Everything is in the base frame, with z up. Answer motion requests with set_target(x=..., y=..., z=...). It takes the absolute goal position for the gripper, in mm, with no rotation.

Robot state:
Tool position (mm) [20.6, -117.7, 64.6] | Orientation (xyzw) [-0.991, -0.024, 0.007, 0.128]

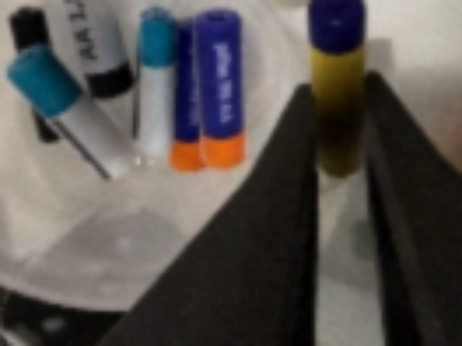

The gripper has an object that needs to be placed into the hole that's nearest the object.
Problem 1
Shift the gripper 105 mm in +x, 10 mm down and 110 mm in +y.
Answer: set_target(x=125.6, y=-7.7, z=54.6)
